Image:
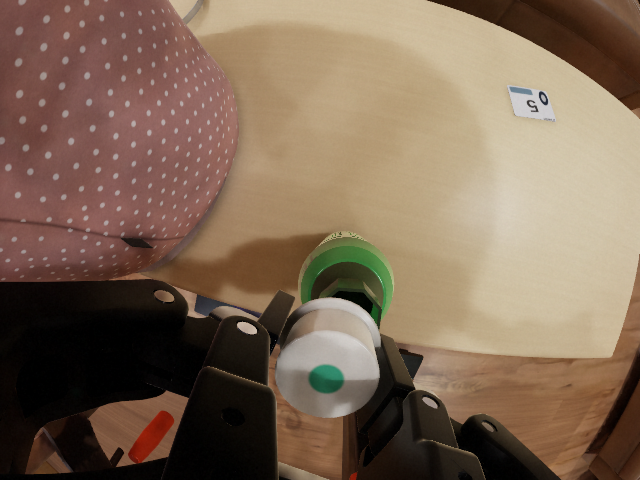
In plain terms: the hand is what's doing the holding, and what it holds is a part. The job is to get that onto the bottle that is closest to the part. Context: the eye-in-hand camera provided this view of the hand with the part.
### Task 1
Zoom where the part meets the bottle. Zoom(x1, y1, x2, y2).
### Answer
zoom(270, 260, 430, 420)
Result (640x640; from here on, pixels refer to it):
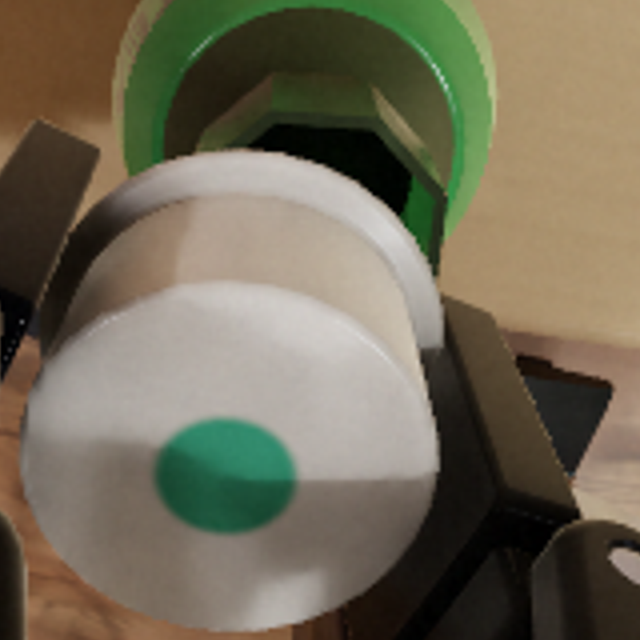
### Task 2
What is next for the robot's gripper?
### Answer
Shift the part 7.0 mm right and 3.1 mm towards the camera. Then push it straight on.
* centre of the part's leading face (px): (239, 339)
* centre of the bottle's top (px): (315, 237)
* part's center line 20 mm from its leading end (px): (226, 452)
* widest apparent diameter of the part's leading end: 399 px
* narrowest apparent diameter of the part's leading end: 356 px
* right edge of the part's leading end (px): (443, 341)
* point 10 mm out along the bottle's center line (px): (317, 271)
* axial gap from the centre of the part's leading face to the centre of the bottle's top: 19.5 mm
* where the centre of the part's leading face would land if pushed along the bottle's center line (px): (248, 262)
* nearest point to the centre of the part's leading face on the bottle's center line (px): (319, 310)
